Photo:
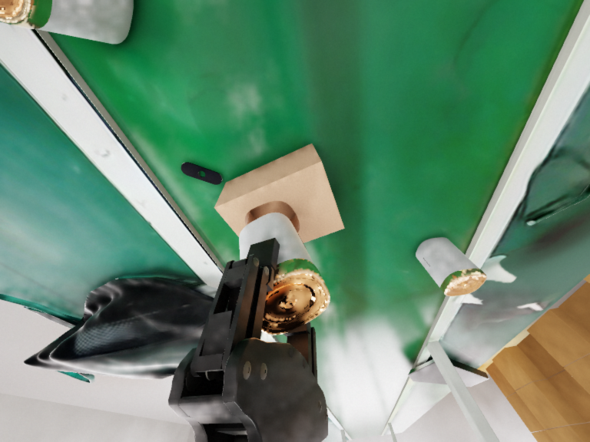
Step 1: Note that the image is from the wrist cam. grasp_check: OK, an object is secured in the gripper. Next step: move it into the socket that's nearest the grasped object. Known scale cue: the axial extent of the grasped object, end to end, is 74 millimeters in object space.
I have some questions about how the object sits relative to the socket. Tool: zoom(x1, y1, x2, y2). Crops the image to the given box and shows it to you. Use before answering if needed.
zoom(140, 140, 380, 380)
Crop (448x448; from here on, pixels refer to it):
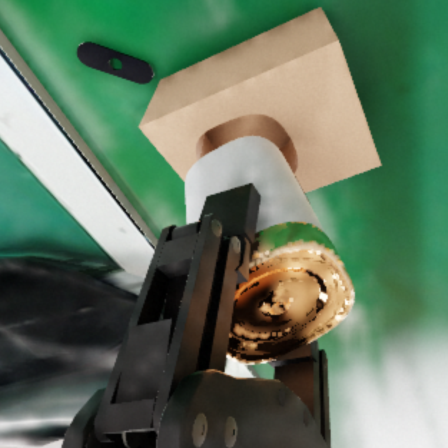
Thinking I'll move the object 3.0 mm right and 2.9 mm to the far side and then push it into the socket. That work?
No. Tilt the object's tail end 11° left and 9° to the far side, pivoting on its leading end. Then make that move, and push it straight in.
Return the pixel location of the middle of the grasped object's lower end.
[242, 183]
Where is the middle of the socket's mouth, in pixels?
[248, 157]
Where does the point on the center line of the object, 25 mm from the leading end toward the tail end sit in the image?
[251, 214]
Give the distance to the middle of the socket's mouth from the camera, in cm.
19.8 cm
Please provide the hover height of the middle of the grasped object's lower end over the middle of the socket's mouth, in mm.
24.3 mm
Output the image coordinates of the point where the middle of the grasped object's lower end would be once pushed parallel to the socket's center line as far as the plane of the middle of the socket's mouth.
[243, 153]
